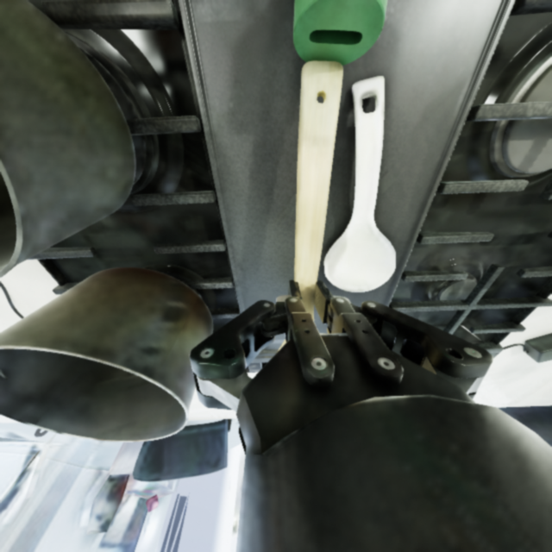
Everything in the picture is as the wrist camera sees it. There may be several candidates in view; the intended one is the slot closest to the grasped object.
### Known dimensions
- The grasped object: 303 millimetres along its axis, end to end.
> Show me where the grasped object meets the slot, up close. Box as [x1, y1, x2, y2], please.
[210, 0, 440, 230]
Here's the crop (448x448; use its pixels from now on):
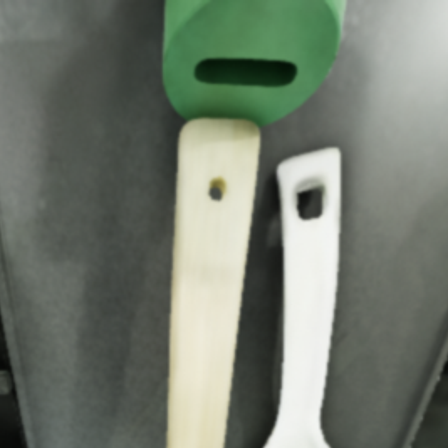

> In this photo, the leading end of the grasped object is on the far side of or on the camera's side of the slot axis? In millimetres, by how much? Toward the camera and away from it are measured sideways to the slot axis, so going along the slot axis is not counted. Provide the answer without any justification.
15.6 mm to the far side
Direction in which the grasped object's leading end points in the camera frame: [0.01, -0.95, -0.31]
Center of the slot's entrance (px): [245, 72]
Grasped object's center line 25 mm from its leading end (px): [213, 220]
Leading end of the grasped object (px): [220, 125]

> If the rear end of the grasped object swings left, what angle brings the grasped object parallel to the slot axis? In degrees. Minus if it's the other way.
1

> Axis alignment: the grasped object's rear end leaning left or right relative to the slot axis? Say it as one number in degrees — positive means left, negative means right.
-1

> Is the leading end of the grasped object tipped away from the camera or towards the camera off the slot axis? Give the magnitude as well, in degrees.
1° away

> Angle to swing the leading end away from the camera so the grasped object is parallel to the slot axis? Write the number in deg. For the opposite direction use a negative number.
-1

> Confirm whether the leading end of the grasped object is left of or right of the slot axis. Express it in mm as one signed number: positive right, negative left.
-6.0

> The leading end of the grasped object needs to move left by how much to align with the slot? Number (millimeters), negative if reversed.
-6.0
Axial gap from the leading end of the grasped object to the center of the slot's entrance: 1.8 mm
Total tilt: 2°
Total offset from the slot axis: 16.7 mm
